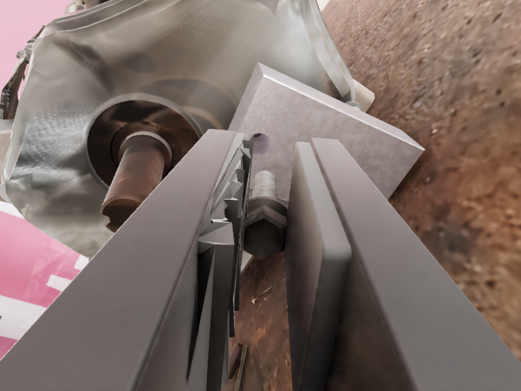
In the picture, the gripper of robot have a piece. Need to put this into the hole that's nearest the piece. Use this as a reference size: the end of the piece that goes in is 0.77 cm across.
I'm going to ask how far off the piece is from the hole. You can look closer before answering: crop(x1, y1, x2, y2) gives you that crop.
crop(190, 60, 360, 230)
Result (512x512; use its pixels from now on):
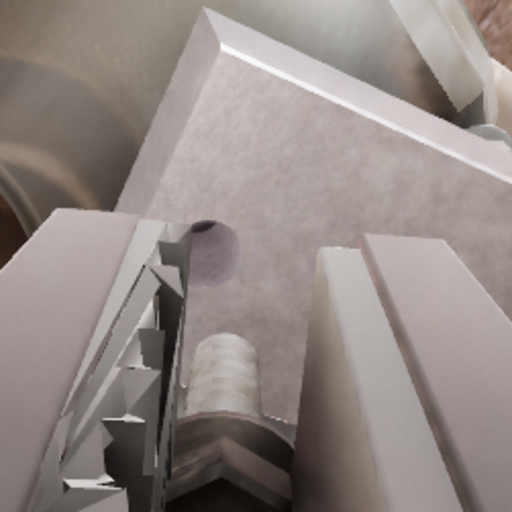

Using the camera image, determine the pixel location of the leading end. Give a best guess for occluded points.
[224, 366]

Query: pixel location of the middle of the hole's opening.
[206, 255]

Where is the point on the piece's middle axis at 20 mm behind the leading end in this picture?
[222, 443]

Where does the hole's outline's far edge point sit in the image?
[214, 287]

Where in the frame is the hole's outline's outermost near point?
[198, 221]

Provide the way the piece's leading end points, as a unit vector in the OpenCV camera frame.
[0.02, -0.40, 0.92]

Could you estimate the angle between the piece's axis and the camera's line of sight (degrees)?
21

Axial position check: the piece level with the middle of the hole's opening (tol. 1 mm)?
No

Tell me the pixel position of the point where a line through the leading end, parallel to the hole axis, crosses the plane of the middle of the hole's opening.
[204, 276]

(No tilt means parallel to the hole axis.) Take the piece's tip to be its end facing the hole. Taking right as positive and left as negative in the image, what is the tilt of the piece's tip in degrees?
5°

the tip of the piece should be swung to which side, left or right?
left

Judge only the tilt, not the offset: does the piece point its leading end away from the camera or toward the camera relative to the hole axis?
Away

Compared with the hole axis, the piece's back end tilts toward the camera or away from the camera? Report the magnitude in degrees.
9 deg toward

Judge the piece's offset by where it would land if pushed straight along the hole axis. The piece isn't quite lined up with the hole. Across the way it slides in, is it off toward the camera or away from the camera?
away

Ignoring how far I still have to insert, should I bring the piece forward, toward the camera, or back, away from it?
I should bring it forward.

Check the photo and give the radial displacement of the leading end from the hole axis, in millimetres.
3.1
